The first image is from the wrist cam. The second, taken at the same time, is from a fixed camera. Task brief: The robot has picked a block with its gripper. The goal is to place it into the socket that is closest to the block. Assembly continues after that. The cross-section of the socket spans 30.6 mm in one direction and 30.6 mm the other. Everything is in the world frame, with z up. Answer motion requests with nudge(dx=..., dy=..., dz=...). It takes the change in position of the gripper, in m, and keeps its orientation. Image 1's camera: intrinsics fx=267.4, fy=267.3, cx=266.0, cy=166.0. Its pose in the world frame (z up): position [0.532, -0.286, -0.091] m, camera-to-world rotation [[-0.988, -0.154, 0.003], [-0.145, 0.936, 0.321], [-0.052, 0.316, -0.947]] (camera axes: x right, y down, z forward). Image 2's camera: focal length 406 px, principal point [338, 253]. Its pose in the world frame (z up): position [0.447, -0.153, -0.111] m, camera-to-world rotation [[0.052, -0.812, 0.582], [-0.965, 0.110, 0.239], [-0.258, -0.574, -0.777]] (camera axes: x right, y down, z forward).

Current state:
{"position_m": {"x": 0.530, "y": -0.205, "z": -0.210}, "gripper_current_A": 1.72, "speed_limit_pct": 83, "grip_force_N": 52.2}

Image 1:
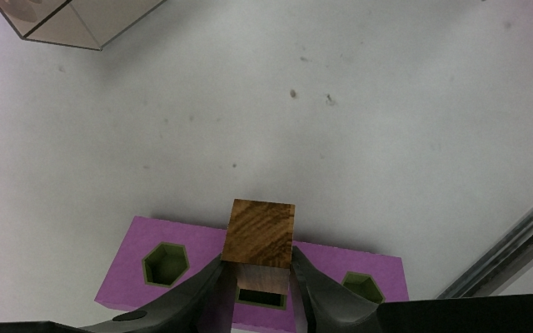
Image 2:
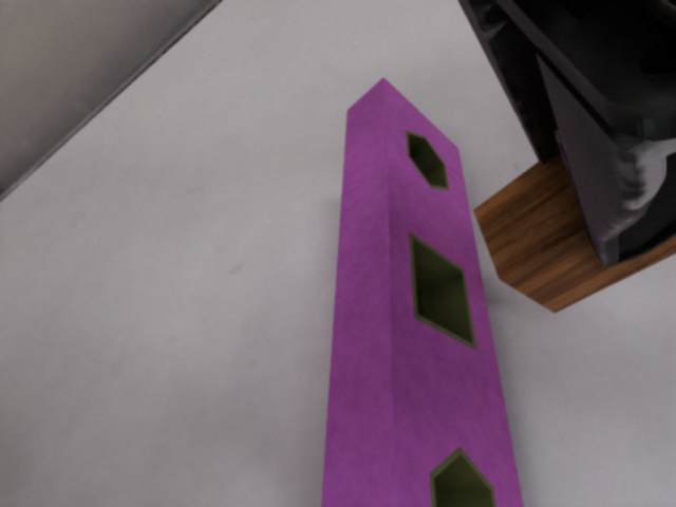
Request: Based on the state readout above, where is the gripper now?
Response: {"x": 0.530, "y": -0.205, "z": -0.210}

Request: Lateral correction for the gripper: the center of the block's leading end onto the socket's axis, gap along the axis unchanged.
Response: nudge(dx=0.000, dy=0.000, dz=0.000)

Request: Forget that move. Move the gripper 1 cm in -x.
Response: nudge(dx=-0.010, dy=0.000, dz=0.000)
